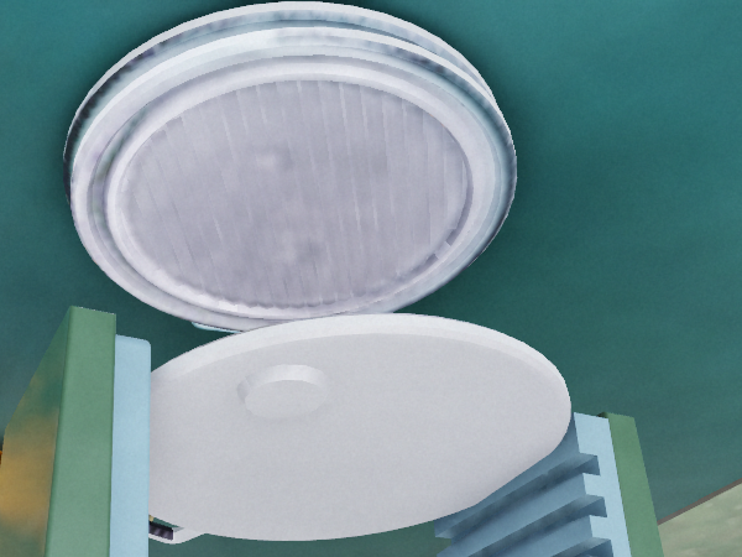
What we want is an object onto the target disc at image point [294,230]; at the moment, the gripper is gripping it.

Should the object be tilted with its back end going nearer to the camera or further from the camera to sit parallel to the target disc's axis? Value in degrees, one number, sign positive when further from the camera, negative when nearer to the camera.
-0.9
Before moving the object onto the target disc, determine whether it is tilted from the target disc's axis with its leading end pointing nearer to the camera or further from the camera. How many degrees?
nearer, 0.9 degrees
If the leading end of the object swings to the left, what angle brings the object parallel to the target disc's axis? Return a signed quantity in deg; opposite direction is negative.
-1.1
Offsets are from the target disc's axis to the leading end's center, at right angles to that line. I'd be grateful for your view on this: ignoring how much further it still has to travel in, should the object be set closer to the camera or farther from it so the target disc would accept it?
closer
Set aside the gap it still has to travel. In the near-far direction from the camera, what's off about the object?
It's too far from the camera.
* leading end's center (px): (313, 447)
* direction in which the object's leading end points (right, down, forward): [-0.08, -0.91, 0.42]
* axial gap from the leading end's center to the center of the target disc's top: 21.7 mm
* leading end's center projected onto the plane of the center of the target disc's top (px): (297, 255)
